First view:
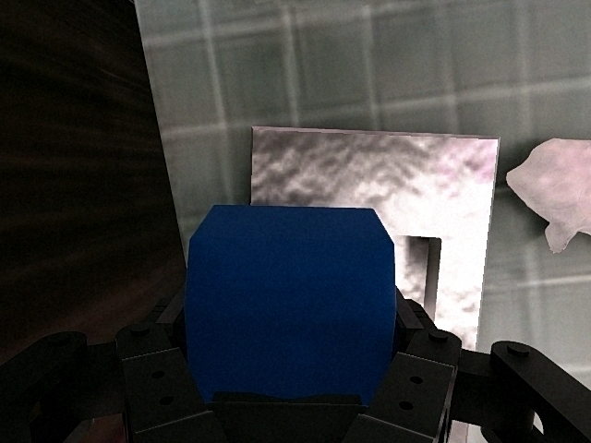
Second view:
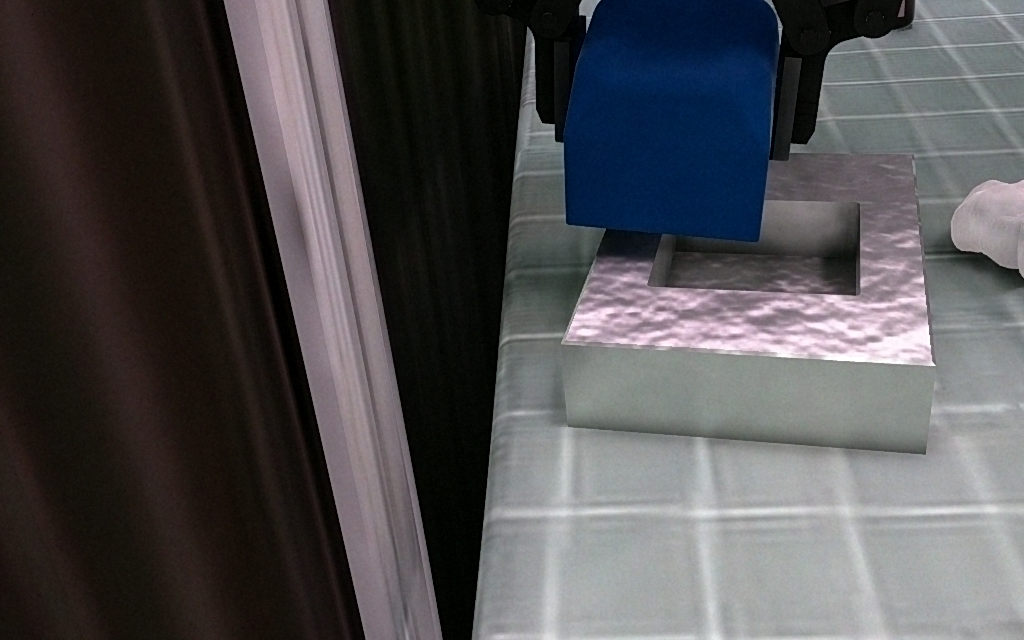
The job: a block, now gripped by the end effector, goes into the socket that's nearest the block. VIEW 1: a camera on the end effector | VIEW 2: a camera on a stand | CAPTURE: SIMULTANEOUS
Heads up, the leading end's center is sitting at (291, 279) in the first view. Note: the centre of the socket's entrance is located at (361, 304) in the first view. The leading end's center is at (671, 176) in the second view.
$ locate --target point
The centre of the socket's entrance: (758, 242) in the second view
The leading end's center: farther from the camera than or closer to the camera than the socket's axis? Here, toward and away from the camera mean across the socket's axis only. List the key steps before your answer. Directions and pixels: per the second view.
The second view: leading end at (671, 176), socket at (758, 242)
The first view: leading end at (291, 279), socket at (361, 304)
Let g be the gap along the axis, d the offset away from the second view's camera, and s the offset to the right in the second view
s ≈ -29.2 mm
In the second view it looks 22.8 mm out along the axis: 0.89 g + 0.46 d + 0.02 s = 22.8
In the first view it looks -15.4 mm out along the axis: 0.32 g - 0.93 d + 0.17 s = -15.4
Solving: g = 17.4 mm, d = 17.2 mm
=> farther
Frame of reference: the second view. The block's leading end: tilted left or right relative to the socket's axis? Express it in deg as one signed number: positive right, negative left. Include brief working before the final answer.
Leading end at (671, 176)
50 mm back along its center line: (678, 48)
If it were straight, that would be at (668, 34)
The difference has a component of 10.4 px right
At about 3.15 px/mm, that's 10.4 / 3.15 = 3.3 mm
Its tail end leans asin(3.3 / 50) = 4° that way, so its leading end points left
=> -4
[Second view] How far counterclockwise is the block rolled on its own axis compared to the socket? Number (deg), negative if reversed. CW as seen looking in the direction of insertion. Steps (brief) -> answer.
Across its leading end, its midline runs from (581, 168) to (764, 183)
Matched to the socket, that would run from (581, 167) to (764, 184)
So it's rolled about 1° counterclockwise
=> 1
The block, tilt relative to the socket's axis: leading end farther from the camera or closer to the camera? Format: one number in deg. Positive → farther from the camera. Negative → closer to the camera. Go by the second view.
12
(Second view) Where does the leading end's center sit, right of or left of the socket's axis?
left
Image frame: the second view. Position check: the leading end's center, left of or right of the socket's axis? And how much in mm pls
left, 29.2 mm
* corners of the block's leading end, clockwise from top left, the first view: (211, 204), (375, 208), (362, 346), (218, 343)
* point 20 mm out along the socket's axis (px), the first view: (364, 320)
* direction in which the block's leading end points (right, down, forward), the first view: [0.01, -0.32, 0.95]
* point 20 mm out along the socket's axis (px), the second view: (759, 188)
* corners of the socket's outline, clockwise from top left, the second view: (673, 197), (859, 202), (860, 295), (646, 286)
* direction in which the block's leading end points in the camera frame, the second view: [0.06, 0.72, 0.69]
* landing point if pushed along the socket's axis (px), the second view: (672, 221)
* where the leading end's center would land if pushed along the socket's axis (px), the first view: (295, 269)
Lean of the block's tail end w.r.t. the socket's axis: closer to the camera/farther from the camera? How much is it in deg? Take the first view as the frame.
farther, 12 degrees
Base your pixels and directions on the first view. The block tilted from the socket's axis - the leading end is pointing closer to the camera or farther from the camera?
closer
